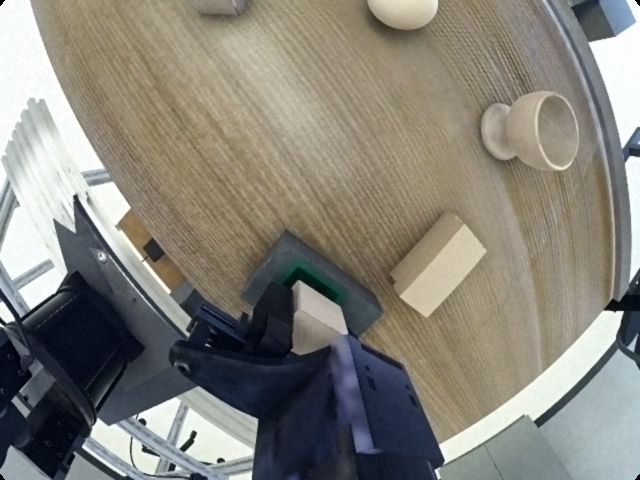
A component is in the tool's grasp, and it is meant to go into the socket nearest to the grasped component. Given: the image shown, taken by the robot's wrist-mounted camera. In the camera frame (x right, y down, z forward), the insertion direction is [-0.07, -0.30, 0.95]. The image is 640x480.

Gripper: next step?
Move the component 1 mm left and 2 mm towards the camera. Then slide it straight in.

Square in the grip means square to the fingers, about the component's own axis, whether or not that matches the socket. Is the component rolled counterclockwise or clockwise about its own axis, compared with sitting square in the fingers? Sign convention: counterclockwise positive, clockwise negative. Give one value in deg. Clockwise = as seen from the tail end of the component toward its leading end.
0
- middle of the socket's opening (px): x=303, y=299
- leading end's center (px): x=304, y=312
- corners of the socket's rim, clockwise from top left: x=297, y=265, x=340, y=295, x=308, y=328, x=267, y=302
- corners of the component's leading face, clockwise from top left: x=298, y=279, x=341, y=307, x=310, y=341, x=268, y=316
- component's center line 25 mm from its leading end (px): x=306, y=339
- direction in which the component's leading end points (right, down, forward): [-0.08, -0.29, 0.95]
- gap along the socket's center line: 12 mm
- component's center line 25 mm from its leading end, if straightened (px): x=305, y=339
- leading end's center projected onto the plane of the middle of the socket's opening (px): x=304, y=301
